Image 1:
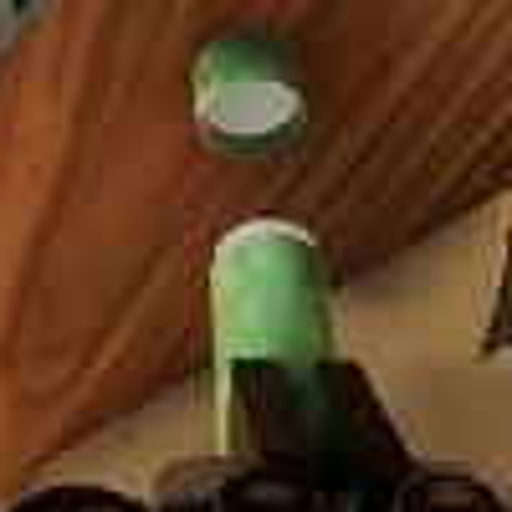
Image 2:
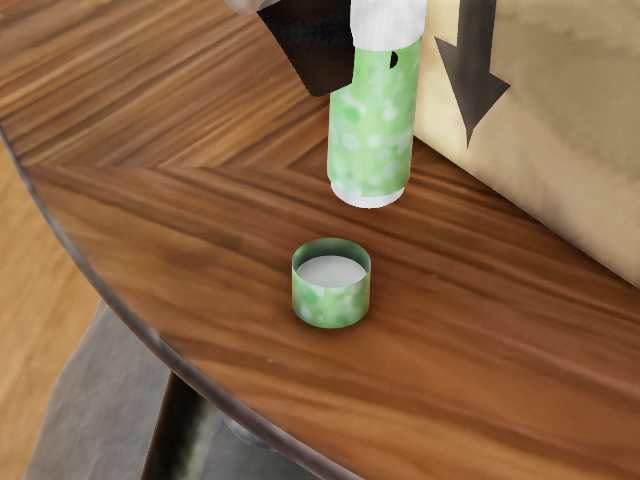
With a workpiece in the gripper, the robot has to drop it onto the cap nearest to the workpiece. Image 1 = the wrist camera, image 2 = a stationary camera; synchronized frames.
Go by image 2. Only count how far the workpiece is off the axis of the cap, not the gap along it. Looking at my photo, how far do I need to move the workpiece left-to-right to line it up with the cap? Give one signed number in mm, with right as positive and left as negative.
-7.5 mm

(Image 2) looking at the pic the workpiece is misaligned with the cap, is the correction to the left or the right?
to the left

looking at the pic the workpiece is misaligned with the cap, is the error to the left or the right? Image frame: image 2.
to the right
